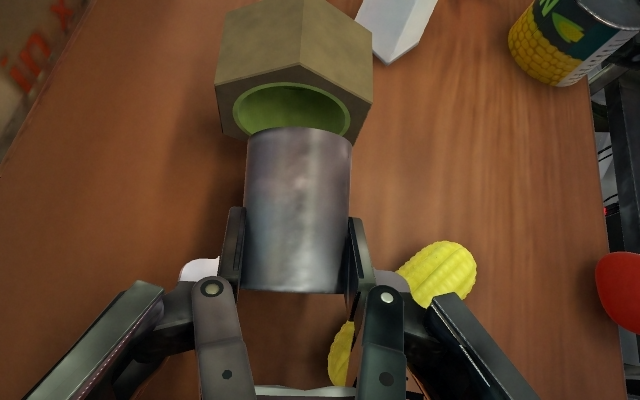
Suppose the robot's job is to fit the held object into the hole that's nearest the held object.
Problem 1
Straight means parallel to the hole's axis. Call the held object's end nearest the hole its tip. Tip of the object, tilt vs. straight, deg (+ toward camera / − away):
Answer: 10°
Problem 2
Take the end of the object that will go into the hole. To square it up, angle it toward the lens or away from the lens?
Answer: Away from the lens
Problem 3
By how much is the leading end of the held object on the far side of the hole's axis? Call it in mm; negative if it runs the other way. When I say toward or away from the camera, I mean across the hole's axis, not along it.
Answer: 3.9
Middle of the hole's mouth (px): (291, 120)
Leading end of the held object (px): (300, 146)
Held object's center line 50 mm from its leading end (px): (292, 263)
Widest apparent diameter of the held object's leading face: 105 px
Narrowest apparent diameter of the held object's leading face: 35 px
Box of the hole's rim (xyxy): [237, 85, 345, 146]
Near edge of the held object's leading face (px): (302, 126)
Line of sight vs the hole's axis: 57°
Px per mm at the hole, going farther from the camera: 1.3
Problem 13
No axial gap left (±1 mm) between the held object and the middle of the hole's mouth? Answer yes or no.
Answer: No
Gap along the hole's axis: 10.4 mm
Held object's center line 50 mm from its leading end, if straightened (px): (293, 260)
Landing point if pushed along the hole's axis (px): (301, 125)
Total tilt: 10°
